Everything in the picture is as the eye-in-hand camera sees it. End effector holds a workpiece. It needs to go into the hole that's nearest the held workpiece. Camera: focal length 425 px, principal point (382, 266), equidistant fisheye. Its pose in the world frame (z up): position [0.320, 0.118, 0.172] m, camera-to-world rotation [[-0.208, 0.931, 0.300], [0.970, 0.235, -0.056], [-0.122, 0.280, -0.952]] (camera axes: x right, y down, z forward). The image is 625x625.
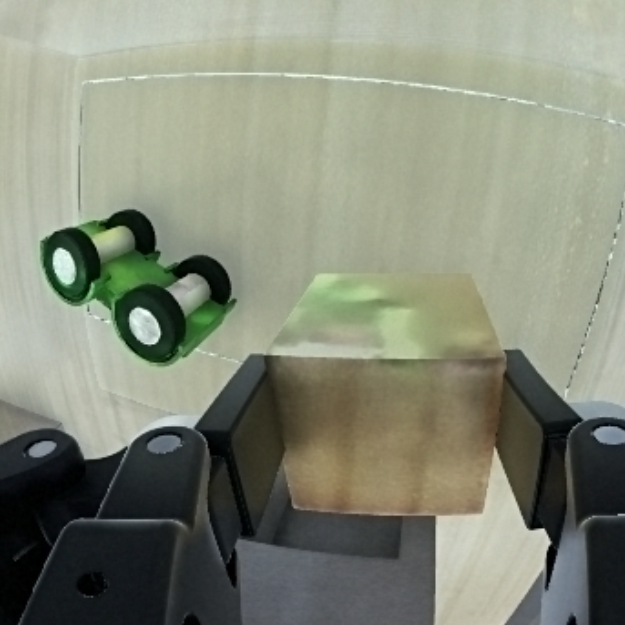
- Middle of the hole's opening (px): (331, 490)
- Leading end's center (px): (392, 450)
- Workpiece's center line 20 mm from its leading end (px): (391, 395)
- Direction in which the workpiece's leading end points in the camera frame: [0.02, 0.96, 0.29]

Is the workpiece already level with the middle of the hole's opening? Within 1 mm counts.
No
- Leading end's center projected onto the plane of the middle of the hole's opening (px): (392, 502)
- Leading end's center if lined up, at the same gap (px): (324, 438)

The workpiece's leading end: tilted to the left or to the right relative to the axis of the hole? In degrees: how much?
0°

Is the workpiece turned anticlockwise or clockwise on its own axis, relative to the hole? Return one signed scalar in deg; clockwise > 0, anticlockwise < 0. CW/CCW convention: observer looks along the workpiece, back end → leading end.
-2

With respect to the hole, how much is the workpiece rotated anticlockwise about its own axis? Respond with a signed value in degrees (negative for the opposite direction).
2

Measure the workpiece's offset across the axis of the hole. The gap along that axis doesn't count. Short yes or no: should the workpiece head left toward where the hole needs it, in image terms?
Yes

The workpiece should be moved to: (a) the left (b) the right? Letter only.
a

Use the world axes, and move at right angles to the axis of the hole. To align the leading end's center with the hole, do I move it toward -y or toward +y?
-y

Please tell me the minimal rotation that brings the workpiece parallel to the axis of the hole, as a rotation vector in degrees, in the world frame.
[0, -1, 0]

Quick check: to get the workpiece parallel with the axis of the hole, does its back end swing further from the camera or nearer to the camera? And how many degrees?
1° further

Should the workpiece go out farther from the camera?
Yes

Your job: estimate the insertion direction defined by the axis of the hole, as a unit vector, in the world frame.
[0.97, 0.23, 0.00]
